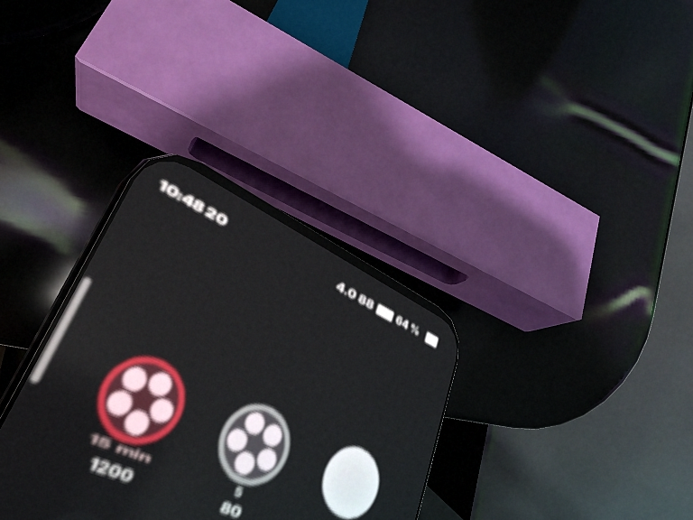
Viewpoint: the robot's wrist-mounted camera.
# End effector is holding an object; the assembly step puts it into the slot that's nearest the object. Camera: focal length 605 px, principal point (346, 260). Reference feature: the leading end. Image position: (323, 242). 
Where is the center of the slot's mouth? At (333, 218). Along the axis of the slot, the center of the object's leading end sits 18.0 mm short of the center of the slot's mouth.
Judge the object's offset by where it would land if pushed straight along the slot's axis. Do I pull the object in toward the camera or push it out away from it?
Push it out away from the camera, 26 mm.

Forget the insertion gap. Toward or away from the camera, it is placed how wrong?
Too much toward the camera

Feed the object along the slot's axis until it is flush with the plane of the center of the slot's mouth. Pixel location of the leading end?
(353, 165)

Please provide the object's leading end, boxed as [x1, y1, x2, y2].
[163, 141, 456, 316]

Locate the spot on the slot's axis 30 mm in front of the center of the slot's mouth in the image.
(290, 333)

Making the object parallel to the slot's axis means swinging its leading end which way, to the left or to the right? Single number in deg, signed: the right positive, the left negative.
0.1

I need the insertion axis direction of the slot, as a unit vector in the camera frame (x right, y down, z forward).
[0.31, -0.87, 0.39]

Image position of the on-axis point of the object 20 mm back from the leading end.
(286, 340)

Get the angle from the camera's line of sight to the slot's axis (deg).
64.0

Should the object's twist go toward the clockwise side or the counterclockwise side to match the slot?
counterclockwise

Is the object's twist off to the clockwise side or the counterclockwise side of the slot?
clockwise

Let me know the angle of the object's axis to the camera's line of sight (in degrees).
66.7
